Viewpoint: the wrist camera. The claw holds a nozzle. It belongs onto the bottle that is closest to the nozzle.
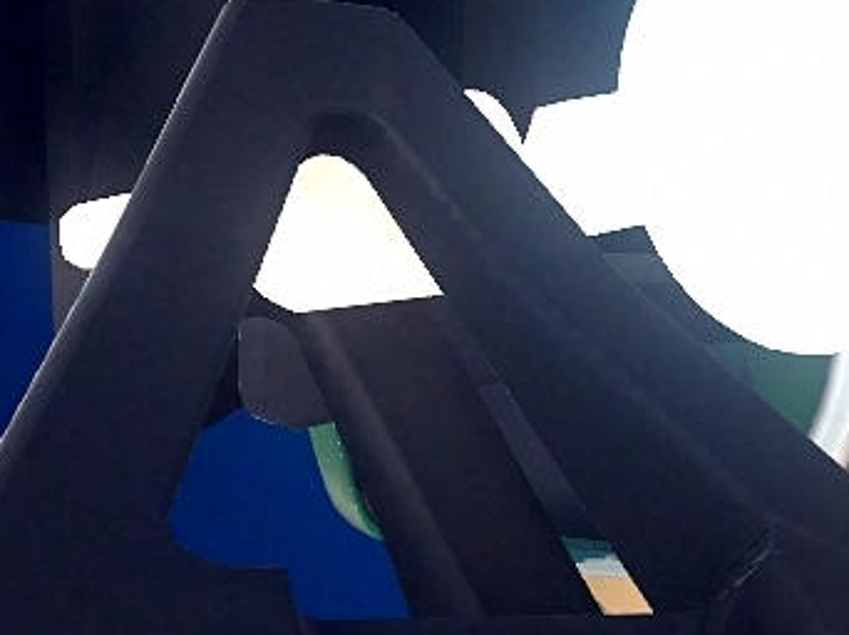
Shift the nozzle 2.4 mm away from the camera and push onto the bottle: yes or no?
No. Swing the nozzle's back end 4 deg down in the image and 4 deg toward the camera, pivoting on its leading end. Then make that move, and guide it straight on.
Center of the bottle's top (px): (563, 171)
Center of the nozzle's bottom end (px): (481, 189)
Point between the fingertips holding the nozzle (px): (282, 85)
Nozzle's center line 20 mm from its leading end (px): (263, 215)
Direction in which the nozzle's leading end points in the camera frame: [0.84, -0.09, 0.53]
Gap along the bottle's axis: 10.7 mm
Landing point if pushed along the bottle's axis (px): (579, 170)
